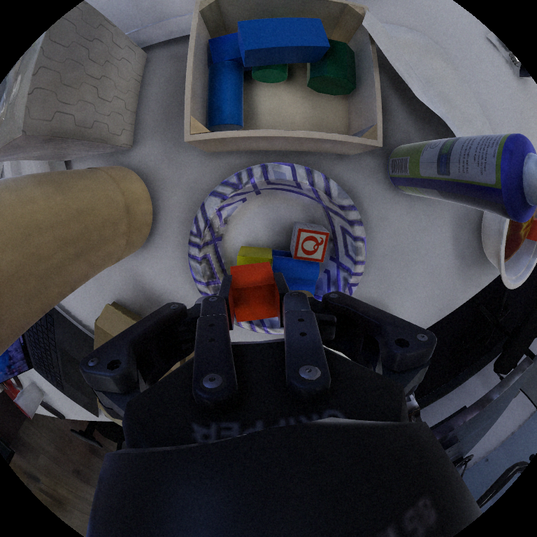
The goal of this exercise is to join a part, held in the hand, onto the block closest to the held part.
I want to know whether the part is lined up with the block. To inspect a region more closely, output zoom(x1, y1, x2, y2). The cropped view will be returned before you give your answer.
zoom(200, 220, 300, 320)
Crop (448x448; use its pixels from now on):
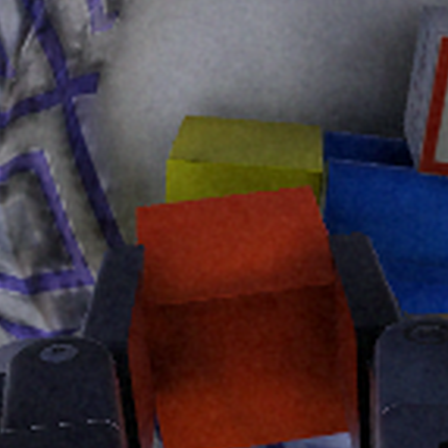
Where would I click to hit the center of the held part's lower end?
[231, 269]
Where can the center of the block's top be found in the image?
[240, 237]
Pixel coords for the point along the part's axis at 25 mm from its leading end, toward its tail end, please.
[247, 359]
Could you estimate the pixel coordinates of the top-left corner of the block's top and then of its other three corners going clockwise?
[165, 158], [324, 170], [310, 311], [161, 299]
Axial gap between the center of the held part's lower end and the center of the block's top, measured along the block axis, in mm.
19.7 mm
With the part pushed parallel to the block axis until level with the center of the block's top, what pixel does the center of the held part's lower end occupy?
[237, 223]
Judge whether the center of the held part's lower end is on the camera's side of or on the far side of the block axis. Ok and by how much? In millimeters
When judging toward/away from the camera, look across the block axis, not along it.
Camera's side, 2.7 mm
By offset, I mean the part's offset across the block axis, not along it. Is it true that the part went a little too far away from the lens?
No
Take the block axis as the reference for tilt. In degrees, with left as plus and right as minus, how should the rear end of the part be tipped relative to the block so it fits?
+9.5°
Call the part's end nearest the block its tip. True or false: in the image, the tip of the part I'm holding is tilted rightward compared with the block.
False
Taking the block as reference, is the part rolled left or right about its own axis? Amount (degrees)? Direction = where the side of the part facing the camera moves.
Left, 8.4°
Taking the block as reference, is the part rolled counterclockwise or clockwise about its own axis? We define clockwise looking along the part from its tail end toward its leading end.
Counterclockwise
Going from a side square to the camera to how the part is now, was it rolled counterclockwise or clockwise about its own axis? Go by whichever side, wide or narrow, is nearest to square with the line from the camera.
Clockwise
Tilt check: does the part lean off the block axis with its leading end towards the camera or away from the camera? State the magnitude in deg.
Towards, 5.9°
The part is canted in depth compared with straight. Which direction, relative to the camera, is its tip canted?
Toward the camera
